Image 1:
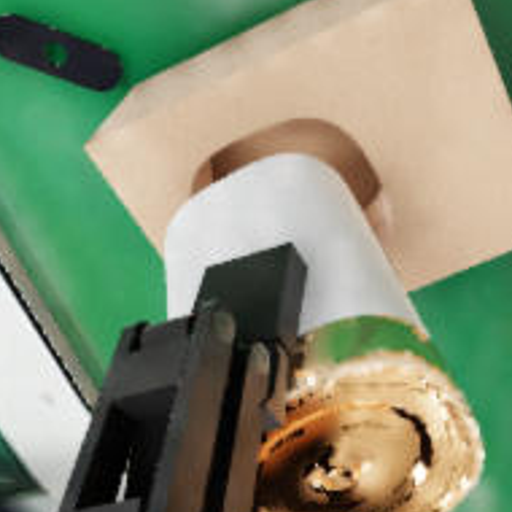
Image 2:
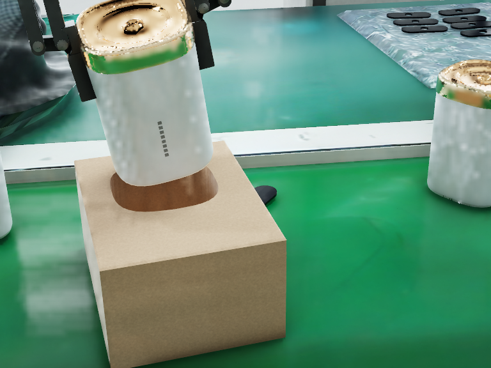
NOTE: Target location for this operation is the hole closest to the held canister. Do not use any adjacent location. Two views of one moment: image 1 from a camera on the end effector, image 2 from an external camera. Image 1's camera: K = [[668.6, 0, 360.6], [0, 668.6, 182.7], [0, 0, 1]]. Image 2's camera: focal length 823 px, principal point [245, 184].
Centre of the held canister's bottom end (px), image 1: [272, 243]
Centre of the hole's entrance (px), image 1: [293, 212]
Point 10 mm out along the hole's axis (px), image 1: [291, 229]
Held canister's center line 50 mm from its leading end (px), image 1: [313, 379]
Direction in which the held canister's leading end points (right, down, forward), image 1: [-0.27, -0.47, 0.84]
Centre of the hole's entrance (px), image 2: [163, 184]
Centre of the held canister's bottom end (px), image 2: [162, 152]
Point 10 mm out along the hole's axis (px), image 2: [162, 166]
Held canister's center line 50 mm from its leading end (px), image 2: [142, 67]
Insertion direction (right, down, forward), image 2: [0.01, 0.88, 0.47]
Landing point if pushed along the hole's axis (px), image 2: [163, 179]
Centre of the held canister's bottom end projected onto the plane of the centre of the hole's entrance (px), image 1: [276, 215]
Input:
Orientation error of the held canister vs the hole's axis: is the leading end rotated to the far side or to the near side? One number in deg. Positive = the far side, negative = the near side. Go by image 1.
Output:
-1
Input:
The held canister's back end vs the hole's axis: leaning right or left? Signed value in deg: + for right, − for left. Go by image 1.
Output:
14
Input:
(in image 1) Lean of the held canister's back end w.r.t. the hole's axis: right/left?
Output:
Right
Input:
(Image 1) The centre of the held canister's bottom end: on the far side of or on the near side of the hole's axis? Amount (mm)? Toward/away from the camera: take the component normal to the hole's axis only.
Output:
Far side, 1.7 mm
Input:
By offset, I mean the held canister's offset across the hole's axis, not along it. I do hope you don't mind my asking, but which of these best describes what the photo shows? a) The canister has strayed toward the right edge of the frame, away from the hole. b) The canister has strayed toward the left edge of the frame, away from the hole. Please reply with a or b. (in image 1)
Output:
b
